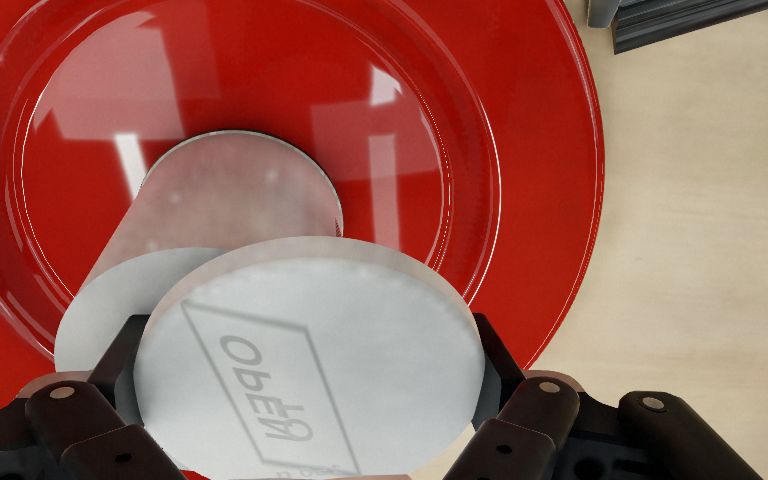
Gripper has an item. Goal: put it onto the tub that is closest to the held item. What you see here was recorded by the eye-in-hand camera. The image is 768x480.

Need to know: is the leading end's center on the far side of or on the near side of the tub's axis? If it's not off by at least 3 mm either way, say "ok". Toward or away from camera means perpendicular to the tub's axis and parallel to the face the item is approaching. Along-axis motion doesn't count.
near side

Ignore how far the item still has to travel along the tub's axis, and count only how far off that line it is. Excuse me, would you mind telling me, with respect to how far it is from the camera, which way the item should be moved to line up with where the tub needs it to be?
Farther from the camera

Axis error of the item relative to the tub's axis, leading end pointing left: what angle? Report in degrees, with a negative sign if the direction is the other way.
1

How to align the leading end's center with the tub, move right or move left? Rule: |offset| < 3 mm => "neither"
left

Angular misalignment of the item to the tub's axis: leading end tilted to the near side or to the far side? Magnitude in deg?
near side, 7°
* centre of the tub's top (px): [208, 372]
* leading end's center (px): [315, 370]
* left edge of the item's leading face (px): [139, 361]
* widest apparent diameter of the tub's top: 300 px
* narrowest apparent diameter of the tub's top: 224 px
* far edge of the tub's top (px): [203, 473]
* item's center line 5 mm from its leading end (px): [315, 387]

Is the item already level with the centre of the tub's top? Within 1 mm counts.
no
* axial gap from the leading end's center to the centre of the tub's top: 11 mm
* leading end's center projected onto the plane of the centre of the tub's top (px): [314, 341]
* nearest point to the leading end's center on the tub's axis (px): [202, 403]
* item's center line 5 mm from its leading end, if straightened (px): [315, 385]
